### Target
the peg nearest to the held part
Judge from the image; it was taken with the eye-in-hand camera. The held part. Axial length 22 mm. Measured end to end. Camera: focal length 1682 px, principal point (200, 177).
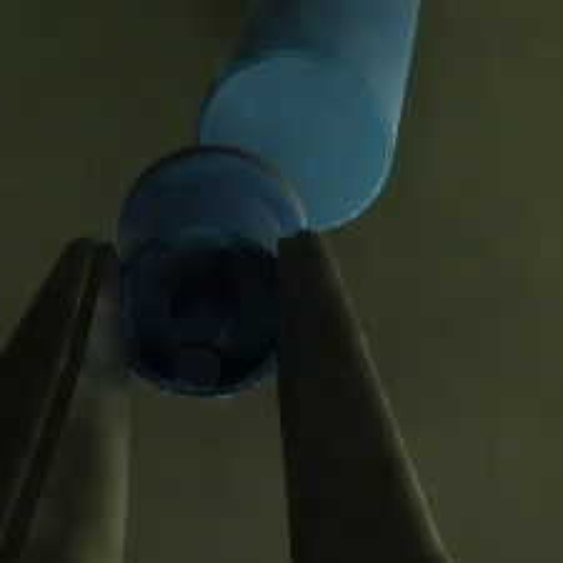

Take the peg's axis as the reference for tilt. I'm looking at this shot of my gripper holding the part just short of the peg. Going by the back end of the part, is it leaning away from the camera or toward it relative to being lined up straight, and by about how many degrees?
Toward the camera, 3.9°
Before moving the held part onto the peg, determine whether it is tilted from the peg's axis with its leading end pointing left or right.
left
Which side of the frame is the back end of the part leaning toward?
Right
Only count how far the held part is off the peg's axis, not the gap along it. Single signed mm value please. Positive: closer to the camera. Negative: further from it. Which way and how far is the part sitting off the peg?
-5.0
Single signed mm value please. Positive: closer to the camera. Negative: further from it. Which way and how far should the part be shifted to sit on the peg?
5.0
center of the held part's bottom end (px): (212, 230)
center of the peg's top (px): (292, 145)
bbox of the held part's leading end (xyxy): [118, 142, 306, 314]
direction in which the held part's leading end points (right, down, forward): [0.05, -0.37, 0.93]
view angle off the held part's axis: 23.6°
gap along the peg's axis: 8.9 mm
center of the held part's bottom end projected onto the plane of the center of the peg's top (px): (230, 183)
